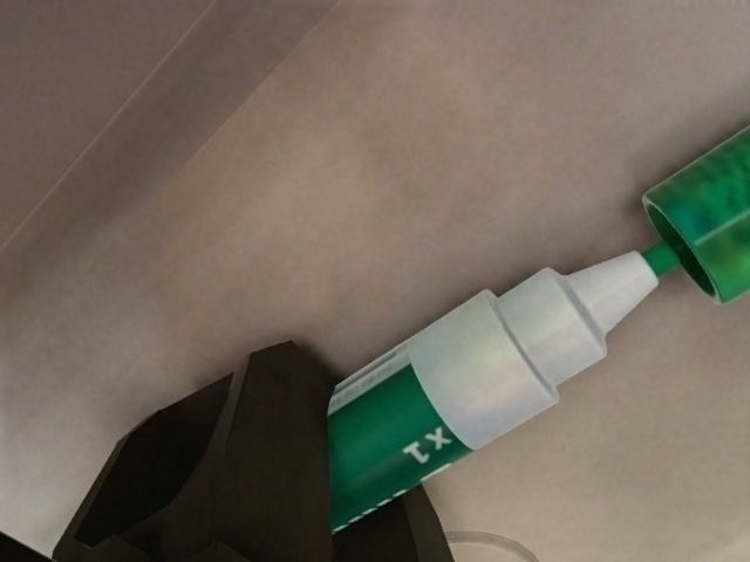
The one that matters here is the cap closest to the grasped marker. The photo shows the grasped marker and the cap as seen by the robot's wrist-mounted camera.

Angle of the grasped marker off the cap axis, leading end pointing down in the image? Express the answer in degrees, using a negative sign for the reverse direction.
-0.5
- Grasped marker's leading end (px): [673, 250]
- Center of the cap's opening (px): [679, 250]
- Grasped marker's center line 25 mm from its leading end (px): [503, 355]
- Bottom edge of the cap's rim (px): [713, 296]
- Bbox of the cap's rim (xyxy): [647, 204, 714, 296]
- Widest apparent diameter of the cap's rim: 113 px
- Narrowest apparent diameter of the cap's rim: 16 px
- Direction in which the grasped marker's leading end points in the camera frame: [0.80, -0.55, -0.23]
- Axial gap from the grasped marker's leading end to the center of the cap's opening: 1.0 mm
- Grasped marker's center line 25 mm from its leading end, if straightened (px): [502, 354]
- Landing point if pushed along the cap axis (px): [680, 246]
